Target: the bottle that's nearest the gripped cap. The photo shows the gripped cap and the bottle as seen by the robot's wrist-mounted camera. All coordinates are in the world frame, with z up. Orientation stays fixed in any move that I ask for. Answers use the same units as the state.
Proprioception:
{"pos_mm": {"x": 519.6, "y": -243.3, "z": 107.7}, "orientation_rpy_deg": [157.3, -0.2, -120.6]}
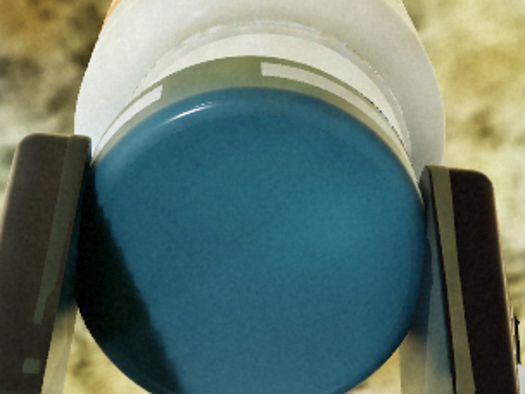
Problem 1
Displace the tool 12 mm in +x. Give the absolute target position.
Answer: {"x": 531.6, "y": -243.3, "z": 107.7}
